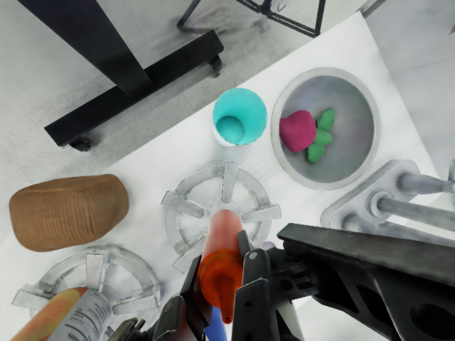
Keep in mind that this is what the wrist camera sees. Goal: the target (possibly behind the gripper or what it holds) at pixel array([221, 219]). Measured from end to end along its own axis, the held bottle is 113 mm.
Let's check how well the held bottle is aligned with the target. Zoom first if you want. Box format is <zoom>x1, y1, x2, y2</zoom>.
<zoom>200, 190, 340, 330</zoom>
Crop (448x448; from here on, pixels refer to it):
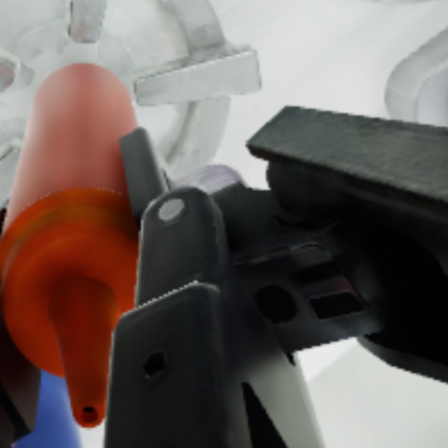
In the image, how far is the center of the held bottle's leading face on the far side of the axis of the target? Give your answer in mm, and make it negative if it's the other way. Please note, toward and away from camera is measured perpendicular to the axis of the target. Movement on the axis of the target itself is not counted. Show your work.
Leading end at x=82, y=111, target at x=68, y=96
Gap along the axis ≈ 15.1 mm
Pushed straight on, it lands at x=77, y=96
Its miss has a component of 2.8 px away from the camera
Scale that way ≈ 2.56 px/mm
Offset = 2.8 / 2.56 = 1.1 mm
Answer: +1.1
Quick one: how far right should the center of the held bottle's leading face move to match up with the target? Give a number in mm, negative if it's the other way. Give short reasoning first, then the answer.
Leading end at x=82, y=111, target at x=68, y=96
Gap along the axis ≈ 15.1 mm
Pushed straight on, it lands at x=77, y=96
Its miss has a component of 7.7 px right
Scale that way ≈ 2.68 px/mm
Offset = 7.7 / 2.68 = 2.9 mm
Answer: -2.9
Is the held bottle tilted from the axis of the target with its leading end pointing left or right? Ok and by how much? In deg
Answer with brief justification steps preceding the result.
Leading end at x=82, y=111
50 mm back along its center line: x=83, y=184
If it were straight, that would be at x=107, y=186
The difference has a component of 22.3 px left
At about 3.96 px/mm, that's 22.3 / 3.96 = 5.6 mm
Its rear end leans asin(5.6 / 50) = 6° that way, so its leading end points right
Answer: right, 6°
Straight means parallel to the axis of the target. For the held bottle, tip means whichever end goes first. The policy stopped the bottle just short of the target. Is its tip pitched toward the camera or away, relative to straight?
Its tip is pitched away from the camera.
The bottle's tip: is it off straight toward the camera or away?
Away, by 3°.
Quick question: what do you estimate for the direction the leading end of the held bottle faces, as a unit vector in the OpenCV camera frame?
[-0.02, -0.05, 1.00]
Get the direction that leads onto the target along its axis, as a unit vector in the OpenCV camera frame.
[-0.14, -0.06, 0.99]
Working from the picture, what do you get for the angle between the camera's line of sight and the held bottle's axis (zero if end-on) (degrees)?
21°
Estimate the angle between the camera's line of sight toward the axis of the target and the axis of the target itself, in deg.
21°
